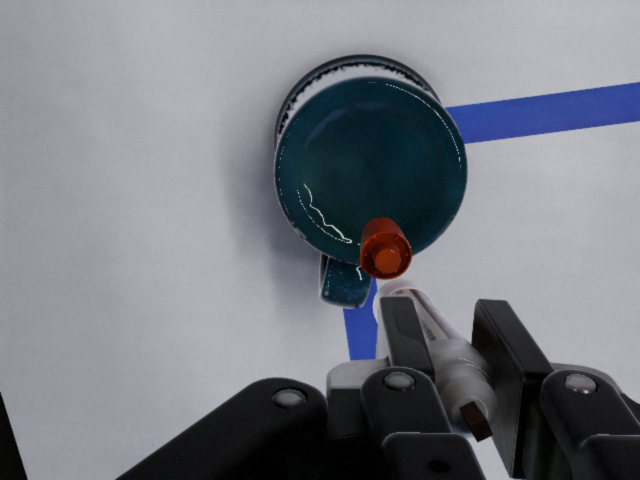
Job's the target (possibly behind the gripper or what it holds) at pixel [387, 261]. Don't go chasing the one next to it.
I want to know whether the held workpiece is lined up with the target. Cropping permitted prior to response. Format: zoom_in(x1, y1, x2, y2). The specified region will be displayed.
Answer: zoom_in(330, 250, 460, 380)
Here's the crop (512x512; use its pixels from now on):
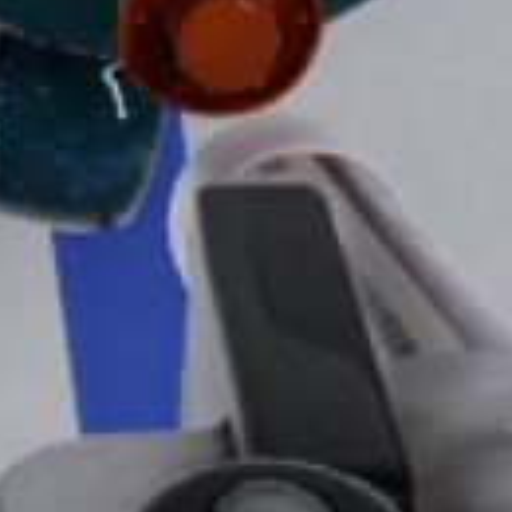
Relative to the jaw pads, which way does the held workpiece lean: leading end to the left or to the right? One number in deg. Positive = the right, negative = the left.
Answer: 0
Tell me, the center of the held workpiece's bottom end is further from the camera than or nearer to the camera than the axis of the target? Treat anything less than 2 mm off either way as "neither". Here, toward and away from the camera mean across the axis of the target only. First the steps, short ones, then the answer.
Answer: Leading end at [277, 221], target at [227, 44]
Gap along the axis ≈ 24.9 mm
Pushed straight on, it lands at [248, 109]
Its miss has a component of 67.9 px further from the camera
Scale that way ≈ 10.57 px/mm
Offset = 67.9 / 10.57 = 6.4 mm
So: Further
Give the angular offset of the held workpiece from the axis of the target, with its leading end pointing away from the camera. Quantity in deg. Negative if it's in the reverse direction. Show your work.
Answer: If it were straight, the held workpiece would be seen about 24° from end-on
It's seen about 13° from end-on
Its tail end leans 24 - 13 = 11° nearer to the camera, so its leading end points further from the camera
So: 11
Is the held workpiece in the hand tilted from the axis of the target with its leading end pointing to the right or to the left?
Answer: Left
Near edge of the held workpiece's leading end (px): [249, 117]
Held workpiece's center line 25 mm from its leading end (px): [320, 287]
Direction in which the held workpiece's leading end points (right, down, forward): [-0.02, -0.10, 0.99]
